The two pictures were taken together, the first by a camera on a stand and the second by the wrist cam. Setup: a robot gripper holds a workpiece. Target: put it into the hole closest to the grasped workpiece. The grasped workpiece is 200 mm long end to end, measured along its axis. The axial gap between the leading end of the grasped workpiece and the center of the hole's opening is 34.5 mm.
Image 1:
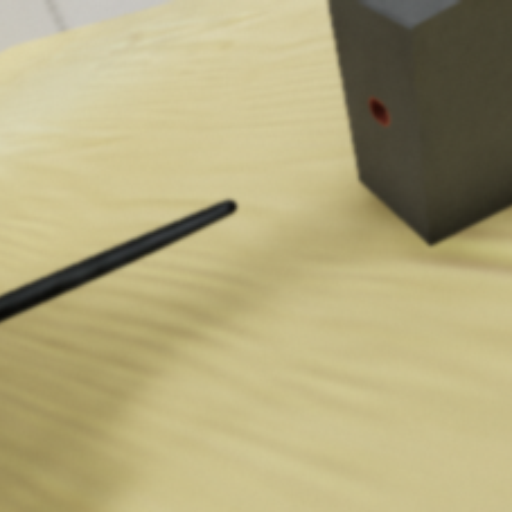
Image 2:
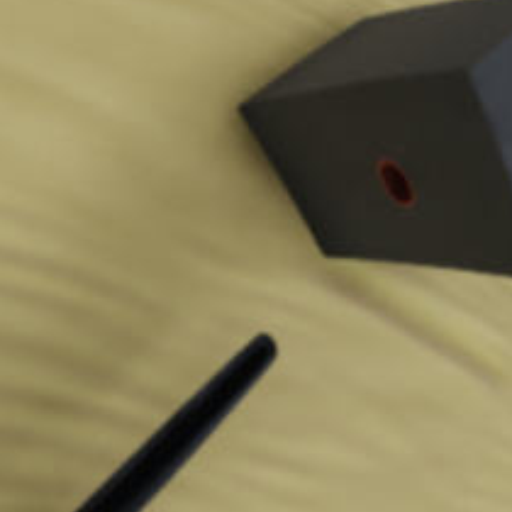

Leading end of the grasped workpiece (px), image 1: [236, 203]
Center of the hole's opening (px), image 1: [379, 111]
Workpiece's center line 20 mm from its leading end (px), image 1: [146, 243]
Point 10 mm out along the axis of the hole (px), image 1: [334, 135]
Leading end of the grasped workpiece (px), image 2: [272, 341]
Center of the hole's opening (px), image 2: [395, 183]
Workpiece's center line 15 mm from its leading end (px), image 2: [201, 412]
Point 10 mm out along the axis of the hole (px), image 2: [361, 216]
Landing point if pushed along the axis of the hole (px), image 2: [403, 207]
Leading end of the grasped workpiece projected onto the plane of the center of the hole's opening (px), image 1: [390, 122]

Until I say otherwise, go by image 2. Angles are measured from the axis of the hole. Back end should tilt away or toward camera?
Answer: away

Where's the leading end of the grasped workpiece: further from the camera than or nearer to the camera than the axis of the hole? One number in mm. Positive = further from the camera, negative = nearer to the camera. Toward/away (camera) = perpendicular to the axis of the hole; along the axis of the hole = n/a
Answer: 2.9
